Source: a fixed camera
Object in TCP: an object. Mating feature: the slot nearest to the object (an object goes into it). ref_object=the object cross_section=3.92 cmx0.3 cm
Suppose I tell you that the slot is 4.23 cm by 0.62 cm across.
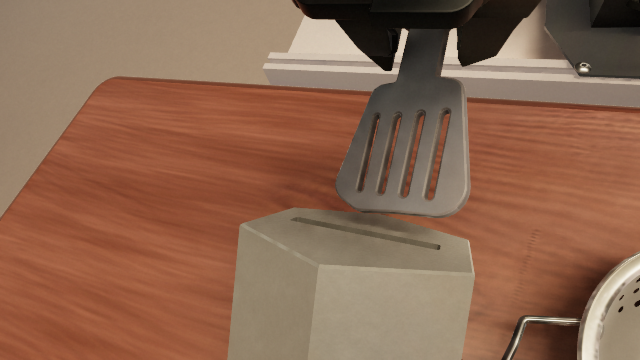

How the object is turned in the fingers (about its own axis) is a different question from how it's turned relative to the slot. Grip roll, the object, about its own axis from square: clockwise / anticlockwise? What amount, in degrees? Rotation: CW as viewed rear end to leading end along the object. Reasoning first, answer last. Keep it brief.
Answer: Across its leading end, its midline runs from (348, 209) to (437, 223)
Square in the fingers, that would run from (342, 206) to (440, 226)
So it's rolled about 20° clockwise
Answer: Clockwise, 20°

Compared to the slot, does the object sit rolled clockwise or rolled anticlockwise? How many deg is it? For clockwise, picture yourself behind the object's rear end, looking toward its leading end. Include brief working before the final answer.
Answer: Across its leading end, its midline runs from (348, 209) to (437, 223)
Matched to the slot, that would run from (342, 206) to (440, 226)
So it's rolled about 20° clockwise
Answer: Clockwise, 20°

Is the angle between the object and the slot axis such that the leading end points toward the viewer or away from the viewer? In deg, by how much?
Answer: Toward, 18°

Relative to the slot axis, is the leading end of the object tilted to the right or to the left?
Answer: Left
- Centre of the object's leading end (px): (388, 216)
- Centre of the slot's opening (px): (361, 231)
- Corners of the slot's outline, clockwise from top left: (288, 220), (297, 216), (440, 244), (439, 250)
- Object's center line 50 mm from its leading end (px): (424, 52)
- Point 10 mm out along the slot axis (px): (365, 196)
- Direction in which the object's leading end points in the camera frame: [-0.25, 0.95, -0.20]
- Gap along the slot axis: 5.9 mm
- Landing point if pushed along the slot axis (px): (386, 237)
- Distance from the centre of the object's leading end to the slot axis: 7.1 mm
